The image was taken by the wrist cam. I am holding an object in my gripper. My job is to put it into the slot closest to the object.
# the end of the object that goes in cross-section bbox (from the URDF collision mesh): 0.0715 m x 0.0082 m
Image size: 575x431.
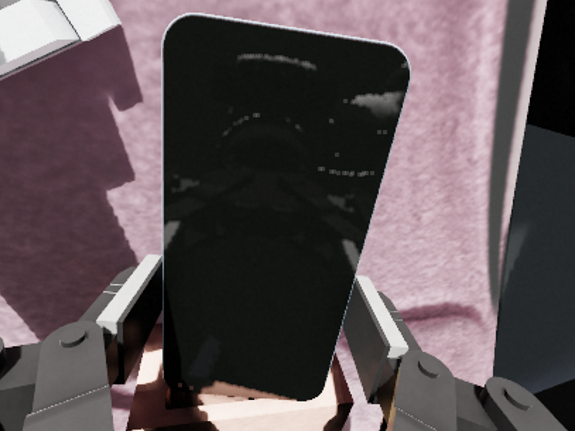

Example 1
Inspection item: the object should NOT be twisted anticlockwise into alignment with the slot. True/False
False

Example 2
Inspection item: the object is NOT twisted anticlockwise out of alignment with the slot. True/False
True

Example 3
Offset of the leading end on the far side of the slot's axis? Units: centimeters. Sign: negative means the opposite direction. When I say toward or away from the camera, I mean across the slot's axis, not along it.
-0.05

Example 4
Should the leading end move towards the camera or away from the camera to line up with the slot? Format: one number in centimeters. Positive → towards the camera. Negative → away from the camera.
-0.05

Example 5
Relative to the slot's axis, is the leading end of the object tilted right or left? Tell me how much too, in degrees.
0°

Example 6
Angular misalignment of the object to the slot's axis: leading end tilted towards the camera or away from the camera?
Towards
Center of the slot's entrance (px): [248, 389]
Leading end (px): [243, 389]
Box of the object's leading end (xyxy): [172, 375, 309, 404]
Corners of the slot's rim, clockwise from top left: [167, 388], [318, 372], [324, 391], [164, 410]
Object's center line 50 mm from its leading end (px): [255, 303]
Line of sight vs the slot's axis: 28°
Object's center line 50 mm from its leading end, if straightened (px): [253, 315]
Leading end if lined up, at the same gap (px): [248, 389]
